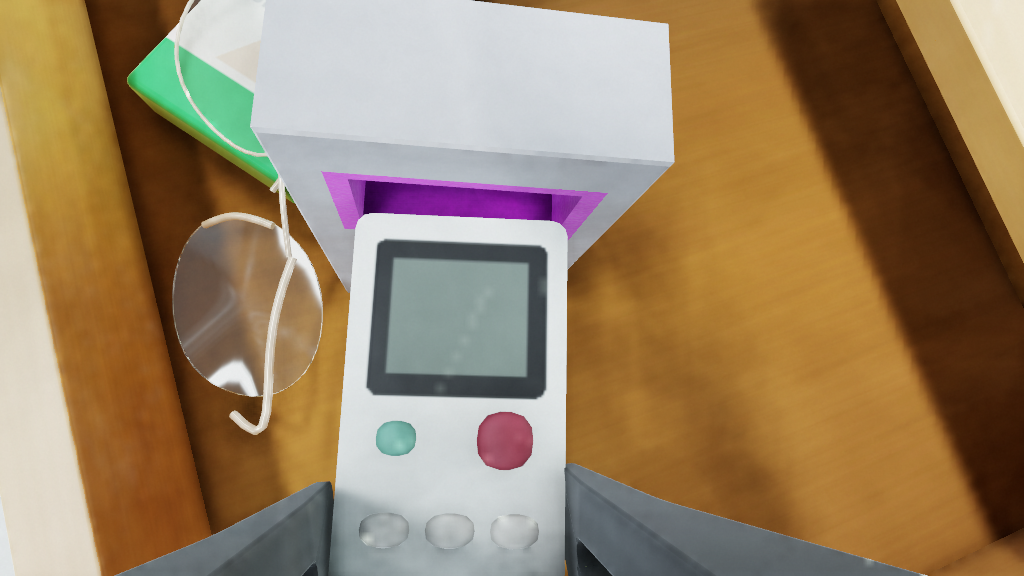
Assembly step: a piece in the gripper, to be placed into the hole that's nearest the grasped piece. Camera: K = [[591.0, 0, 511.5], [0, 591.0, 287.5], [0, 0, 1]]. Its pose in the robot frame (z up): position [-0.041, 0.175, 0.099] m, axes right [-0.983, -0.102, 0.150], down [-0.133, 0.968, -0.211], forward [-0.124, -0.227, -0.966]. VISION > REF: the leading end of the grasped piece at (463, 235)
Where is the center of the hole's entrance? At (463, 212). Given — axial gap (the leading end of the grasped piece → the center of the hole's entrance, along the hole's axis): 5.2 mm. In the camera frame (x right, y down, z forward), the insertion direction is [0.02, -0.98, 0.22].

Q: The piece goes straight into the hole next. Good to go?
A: Not yet. Turn the piece 4.6° clockwise, as seen from its tail end. Then push it straight in.
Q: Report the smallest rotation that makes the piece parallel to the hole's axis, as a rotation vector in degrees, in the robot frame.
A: [0, 0, 0]
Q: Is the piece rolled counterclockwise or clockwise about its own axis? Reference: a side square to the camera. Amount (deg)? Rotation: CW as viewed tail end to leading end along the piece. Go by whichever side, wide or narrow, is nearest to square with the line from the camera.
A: Counterclockwise, 1.3°
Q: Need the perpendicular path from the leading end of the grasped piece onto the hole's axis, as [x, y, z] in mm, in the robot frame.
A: [0.3, 0.0, -0.2]
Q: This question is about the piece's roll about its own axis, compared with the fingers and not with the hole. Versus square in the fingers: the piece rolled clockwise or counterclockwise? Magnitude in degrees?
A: Counterclockwise, 1.2°
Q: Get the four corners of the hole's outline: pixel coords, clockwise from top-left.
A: (347, 179), (582, 196), (551, 238), (362, 226)
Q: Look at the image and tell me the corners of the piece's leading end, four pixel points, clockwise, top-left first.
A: (359, 212), (565, 221), (549, 254), (378, 247)
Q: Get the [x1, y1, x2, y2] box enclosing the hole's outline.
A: [347, 179, 582, 238]
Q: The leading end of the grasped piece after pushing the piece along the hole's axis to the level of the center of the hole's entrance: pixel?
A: (464, 212)
